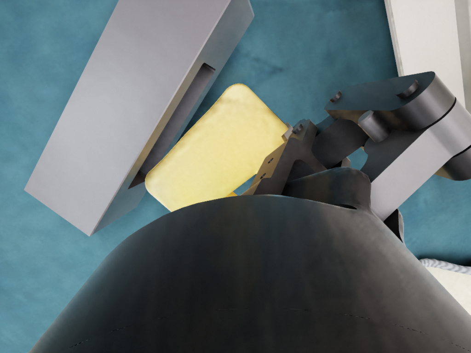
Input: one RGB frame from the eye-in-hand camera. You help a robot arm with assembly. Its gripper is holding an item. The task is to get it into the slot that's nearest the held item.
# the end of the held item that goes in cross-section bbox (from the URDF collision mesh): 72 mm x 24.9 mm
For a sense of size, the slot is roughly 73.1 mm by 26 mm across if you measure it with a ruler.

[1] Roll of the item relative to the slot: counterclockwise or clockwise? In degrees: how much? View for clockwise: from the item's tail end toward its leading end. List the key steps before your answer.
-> Across its leading end, its midline runs from [148, 172] to [232, 82]
Matched to the slot, that would run from [148, 172] to [232, 82]
So it's rolled about 0°
Answer: 0 deg

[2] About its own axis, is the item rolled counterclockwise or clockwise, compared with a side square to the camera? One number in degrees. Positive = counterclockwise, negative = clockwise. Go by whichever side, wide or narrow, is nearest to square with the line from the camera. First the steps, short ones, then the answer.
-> Across its leading end, its midline runs from [148, 172] to [232, 82]
Square to the camera, that would run from [145, 175] to [231, 83]
So it's rolled about 13° counterclockwise
Answer: +13

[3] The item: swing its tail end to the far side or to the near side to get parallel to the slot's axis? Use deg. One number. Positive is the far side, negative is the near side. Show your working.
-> If it were straight, the item would be seen about 78° from end-on
It's seen about 88° from end-on
Its tail end leans 88 - 78 = 10° to the far side, so its leading end points to the near side
Answer: -10

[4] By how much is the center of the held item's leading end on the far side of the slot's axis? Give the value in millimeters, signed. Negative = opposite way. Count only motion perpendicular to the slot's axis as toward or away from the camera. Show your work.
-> Leading end at [188, 129], slot at [172, 128]
Gap along the axis ≈ 7.3 mm
Pushed straight in, it lands at [177, 121]
Its miss has a component of 0.1 px to the near side
Scale that way ≈ 0.51 px/mm
Offset = 0.1 / 0.51 = 0.2 mm
Answer: -0.2

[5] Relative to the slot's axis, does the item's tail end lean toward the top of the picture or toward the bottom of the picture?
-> Down

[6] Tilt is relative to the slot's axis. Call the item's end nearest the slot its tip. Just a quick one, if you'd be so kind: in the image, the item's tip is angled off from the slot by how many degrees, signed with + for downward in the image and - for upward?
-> -8°
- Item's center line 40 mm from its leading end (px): [244, 181]
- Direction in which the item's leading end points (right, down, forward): [-0.72, -0.67, -0.17]
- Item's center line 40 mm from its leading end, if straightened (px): [252, 174]
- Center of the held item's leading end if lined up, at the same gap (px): [184, 136]
